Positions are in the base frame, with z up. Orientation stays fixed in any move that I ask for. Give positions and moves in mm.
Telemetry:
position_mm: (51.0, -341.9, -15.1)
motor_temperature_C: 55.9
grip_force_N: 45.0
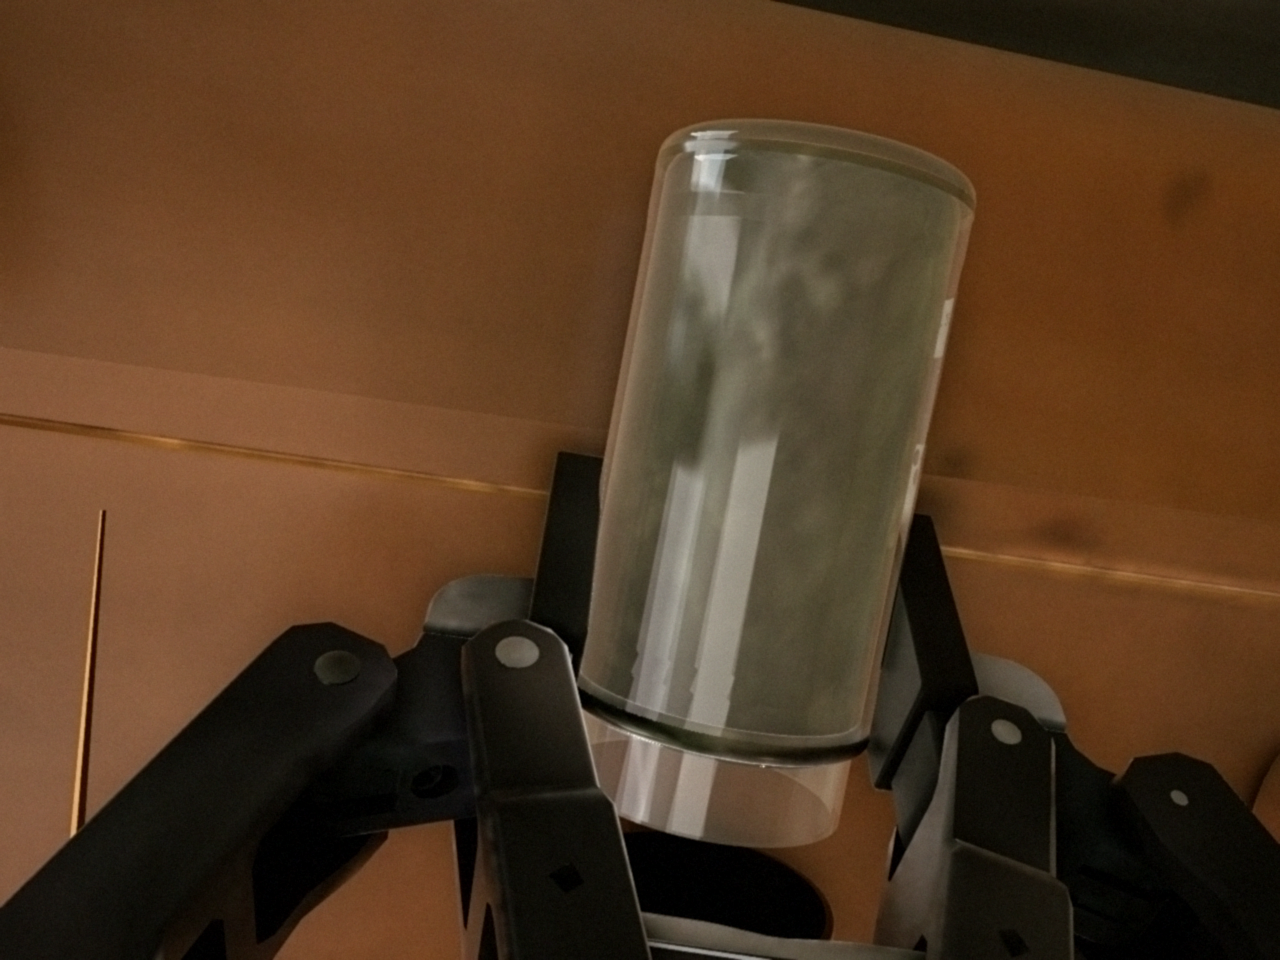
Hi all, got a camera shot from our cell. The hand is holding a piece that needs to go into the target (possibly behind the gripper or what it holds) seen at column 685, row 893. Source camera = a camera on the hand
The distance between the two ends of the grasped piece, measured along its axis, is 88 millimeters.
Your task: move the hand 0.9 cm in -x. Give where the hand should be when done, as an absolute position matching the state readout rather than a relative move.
(42.0, -341.9, -15.1)
